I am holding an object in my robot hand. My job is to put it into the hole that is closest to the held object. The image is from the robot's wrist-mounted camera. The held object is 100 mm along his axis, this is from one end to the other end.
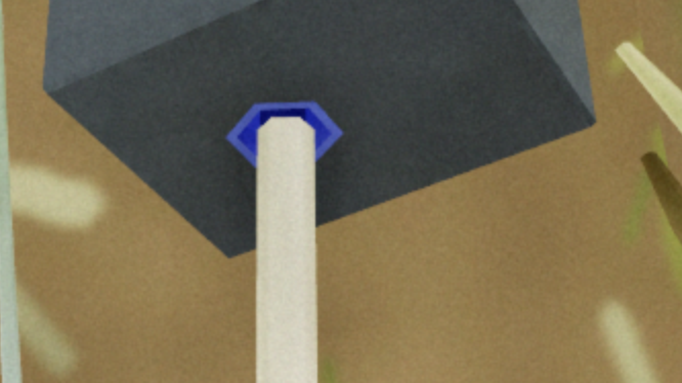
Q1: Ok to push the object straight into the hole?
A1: Not yet. Tilt the object's rear end 10 deg to the near side, pivoting on its leading end. Move the object 4.7 mm to the far side. Then push it straight in.
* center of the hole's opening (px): [284, 135]
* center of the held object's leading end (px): [285, 130]
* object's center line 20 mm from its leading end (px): [286, 349]
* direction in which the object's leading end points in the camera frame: [-0.01, -0.93, 0.37]
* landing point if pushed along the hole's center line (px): [285, 100]
